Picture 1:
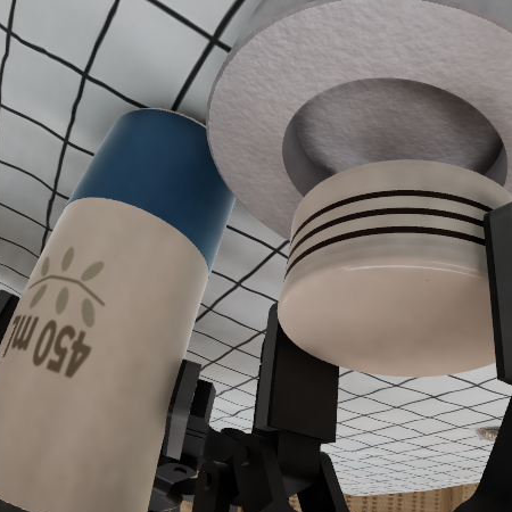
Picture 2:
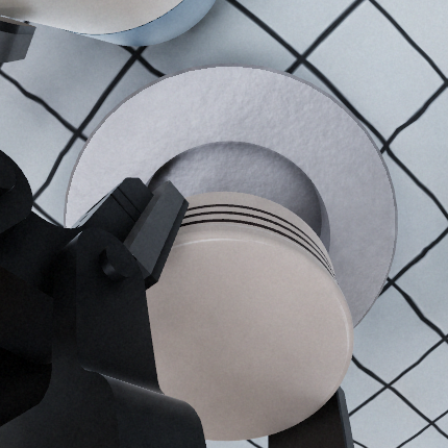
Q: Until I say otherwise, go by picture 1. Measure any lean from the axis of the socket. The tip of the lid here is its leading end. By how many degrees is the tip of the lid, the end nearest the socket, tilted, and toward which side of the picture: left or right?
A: 4° to the left

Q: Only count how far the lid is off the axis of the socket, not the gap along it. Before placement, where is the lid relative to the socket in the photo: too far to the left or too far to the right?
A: It's too far to the right.

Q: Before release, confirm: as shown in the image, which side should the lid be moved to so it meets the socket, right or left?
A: Left

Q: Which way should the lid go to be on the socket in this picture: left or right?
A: left
